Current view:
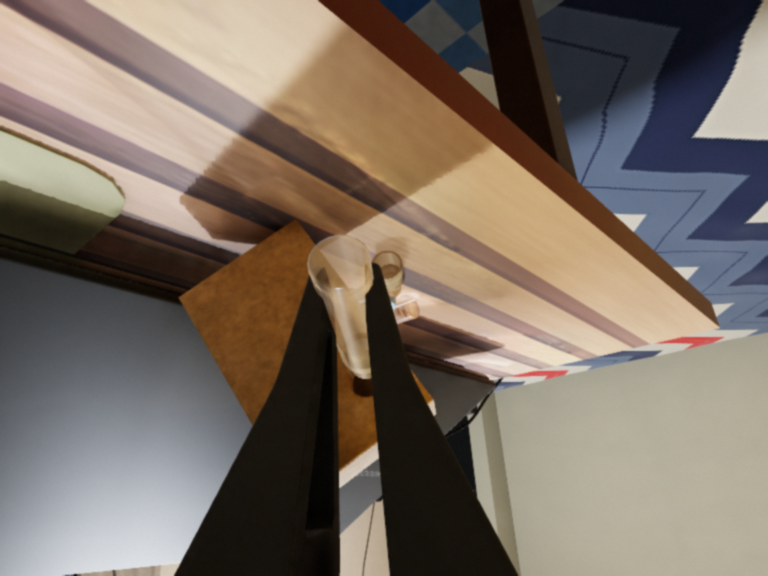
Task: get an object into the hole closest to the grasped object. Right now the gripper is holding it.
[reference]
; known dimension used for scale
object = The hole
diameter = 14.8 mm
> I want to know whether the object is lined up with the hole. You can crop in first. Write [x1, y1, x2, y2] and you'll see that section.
[300, 300, 450, 450]
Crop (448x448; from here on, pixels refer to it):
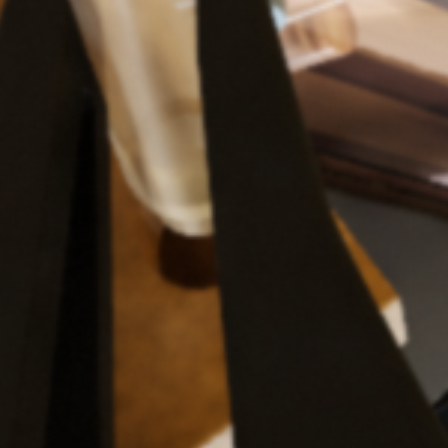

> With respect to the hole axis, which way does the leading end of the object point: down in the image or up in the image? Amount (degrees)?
down, 5°

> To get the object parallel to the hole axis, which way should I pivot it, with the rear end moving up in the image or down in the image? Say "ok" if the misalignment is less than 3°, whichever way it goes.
down

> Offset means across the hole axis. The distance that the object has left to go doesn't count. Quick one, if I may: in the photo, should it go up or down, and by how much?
Down, 3 mm

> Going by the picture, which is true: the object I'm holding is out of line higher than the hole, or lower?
higher

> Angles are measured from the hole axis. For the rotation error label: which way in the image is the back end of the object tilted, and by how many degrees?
Right, 4°
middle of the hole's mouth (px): [200, 224]
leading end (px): [198, 191]
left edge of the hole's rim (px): [135, 226]
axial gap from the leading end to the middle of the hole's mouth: 2 mm
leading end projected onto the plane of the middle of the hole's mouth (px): [201, 195]
